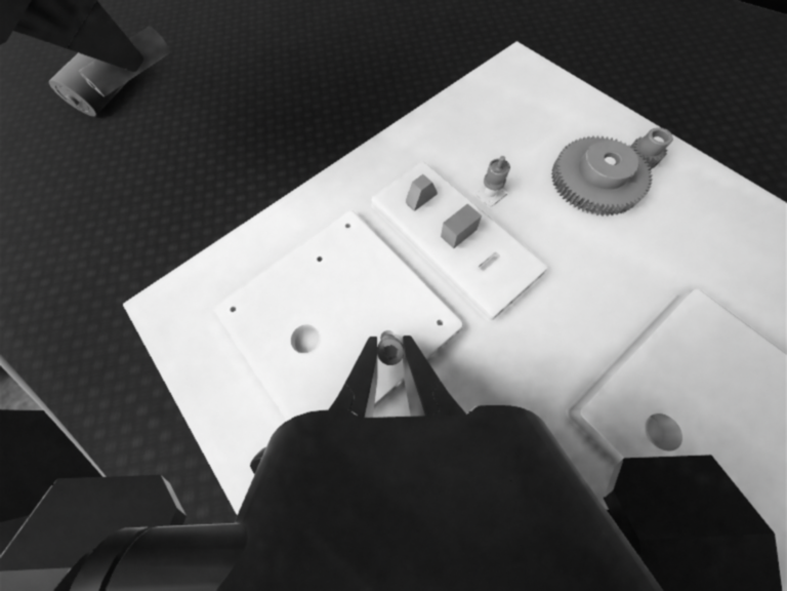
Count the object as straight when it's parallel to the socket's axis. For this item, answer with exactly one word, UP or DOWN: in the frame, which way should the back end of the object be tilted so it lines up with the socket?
UP

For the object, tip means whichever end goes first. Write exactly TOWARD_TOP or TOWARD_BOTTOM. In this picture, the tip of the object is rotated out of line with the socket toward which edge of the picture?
TOWARD_TOP

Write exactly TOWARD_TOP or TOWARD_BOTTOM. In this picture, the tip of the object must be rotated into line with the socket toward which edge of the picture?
TOWARD_BOTTOM

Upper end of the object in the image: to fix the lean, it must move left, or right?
left

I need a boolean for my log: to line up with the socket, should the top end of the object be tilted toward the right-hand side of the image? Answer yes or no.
no

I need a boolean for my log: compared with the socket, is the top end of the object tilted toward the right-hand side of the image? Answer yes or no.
yes

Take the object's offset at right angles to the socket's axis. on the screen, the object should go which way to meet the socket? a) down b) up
b
